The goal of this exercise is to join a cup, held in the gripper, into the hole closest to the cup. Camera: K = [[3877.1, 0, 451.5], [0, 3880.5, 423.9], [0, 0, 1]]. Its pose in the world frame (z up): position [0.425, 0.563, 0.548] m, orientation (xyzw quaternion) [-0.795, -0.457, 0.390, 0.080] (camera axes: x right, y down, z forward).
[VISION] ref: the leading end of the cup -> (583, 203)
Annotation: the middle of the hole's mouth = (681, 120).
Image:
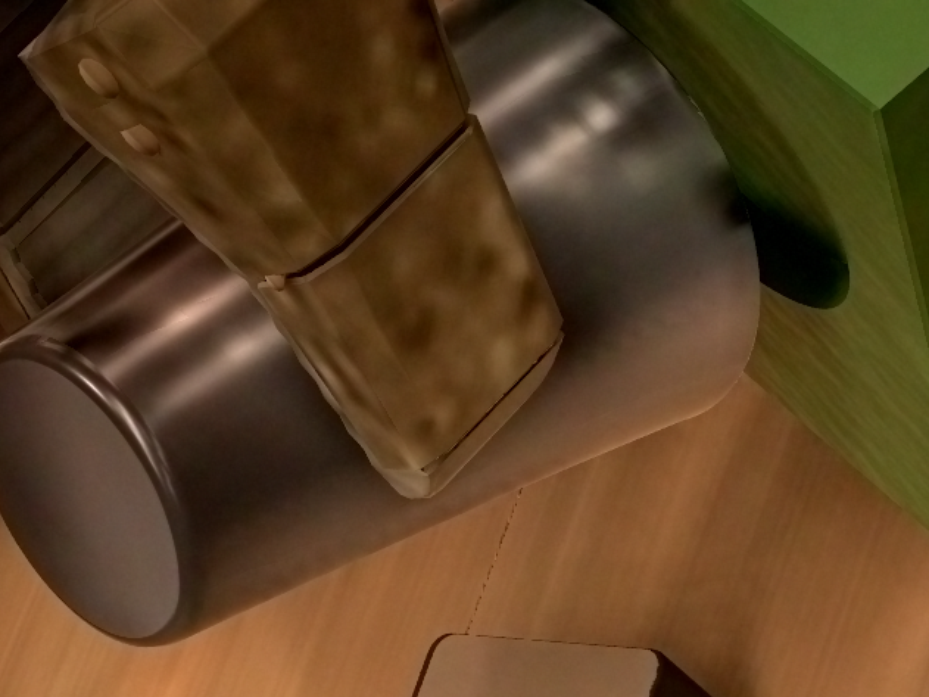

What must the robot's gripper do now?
Swing the cup's rear end 8.0° down in the image and 22.6° away from the camera, pivoting on its leading end. Move the cup 0.7 mm toward the camera. Then guide it straight in.
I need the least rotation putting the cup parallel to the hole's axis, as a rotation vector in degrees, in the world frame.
[20, 5, -11]
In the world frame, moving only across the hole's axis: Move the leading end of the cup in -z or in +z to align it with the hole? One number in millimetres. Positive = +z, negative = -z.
0.4
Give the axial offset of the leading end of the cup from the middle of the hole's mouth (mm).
20.5
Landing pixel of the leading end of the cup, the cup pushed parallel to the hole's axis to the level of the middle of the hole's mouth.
(680, 121)
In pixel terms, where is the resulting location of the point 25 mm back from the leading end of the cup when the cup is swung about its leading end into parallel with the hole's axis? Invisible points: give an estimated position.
(463, 304)
